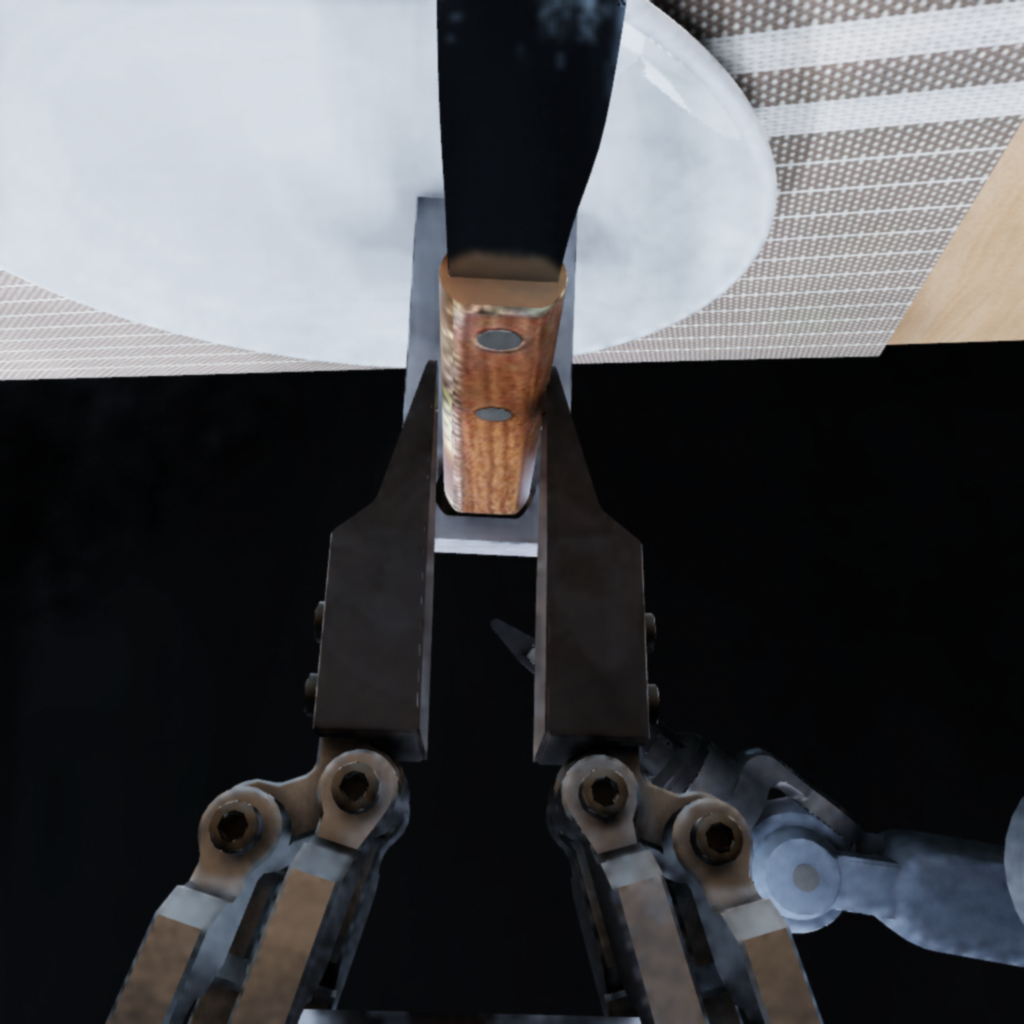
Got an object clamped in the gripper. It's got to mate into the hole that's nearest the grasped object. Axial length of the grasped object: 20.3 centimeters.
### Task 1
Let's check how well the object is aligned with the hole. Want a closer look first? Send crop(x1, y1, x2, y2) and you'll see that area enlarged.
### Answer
crop(390, 370, 610, 590)
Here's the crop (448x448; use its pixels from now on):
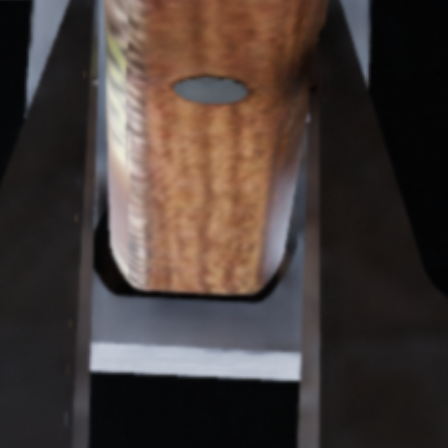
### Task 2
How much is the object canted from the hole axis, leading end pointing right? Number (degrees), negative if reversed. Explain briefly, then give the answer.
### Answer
Leading end at (197, 244)
50 mm back along its center line: (209, 87)
If it were straight, that would be at (218, 152)
The difference has a component of 8.3 px left
At about 11.73 px/mm, that's 8.3 / 11.73 = 0.7 mm
Its back end leans asin(0.7 / 50) = 1° that way, so its leading end points right
Answer: 1
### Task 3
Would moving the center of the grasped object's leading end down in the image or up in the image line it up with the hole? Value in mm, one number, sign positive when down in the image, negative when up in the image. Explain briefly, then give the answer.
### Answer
Leading end at (197, 244), hole at (190, 224)
Gap along the axis ≈ 2.1 mm
Pushed straight in, it lands at (196, 247)
Its miss has a component of 23.2 px down in the image
Scale that way ≈ 8.61 px/mm
Offset = 23.2 / 8.61 = 2.7 mm
Answer: -2.7
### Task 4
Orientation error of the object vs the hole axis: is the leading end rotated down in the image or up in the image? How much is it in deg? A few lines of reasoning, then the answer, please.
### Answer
Leading end at (197, 244)
50 mm back along its center line: (209, 87)
If it were straight, that would be at (218, 152)
The difference has a component of 65.9 px up in the image
At about 11.48 px/mm, that's 65.9 / 11.48 = 5.7 mm
Its back end leans asin(5.7 / 50) = 7° that way, so its leading end points down in the image
Answer: 7 degrees down
